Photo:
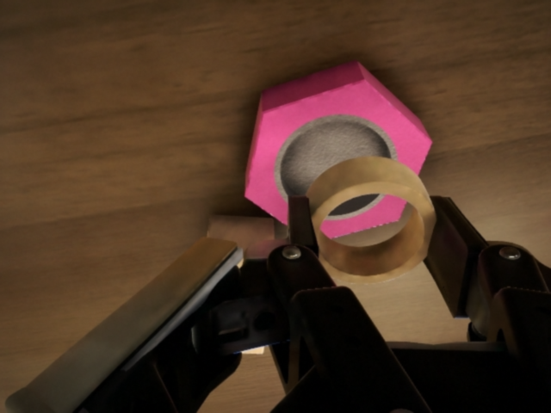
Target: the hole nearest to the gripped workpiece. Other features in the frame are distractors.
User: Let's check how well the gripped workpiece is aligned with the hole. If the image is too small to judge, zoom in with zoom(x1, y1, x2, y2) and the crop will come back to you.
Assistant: zoom(230, 50, 490, 310)
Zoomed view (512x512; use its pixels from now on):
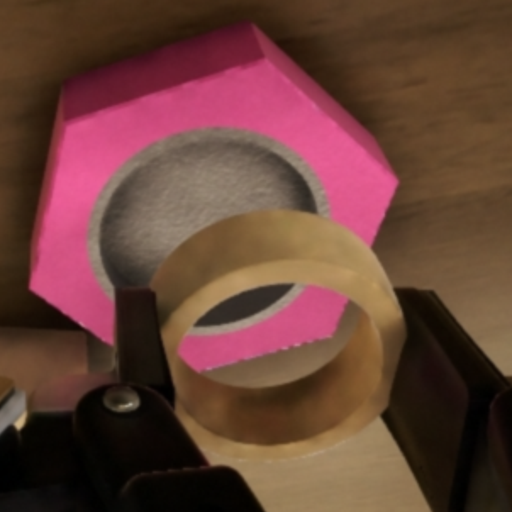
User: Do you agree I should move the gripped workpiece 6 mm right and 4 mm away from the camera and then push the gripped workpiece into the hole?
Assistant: No. That move goes the wrong way. Shift the gripped workpiece 6 mm left and 4 mm away from the camera. Then guide it straight in.
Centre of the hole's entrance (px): x=208, y=238
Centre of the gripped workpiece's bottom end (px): x=263, y=312
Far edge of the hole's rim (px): x=230, y=323
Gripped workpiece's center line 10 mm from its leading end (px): x=273, y=350
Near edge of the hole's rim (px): x=183, y=143
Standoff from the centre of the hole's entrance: 32 mm
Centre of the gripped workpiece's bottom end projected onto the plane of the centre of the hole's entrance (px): x=236, y=214
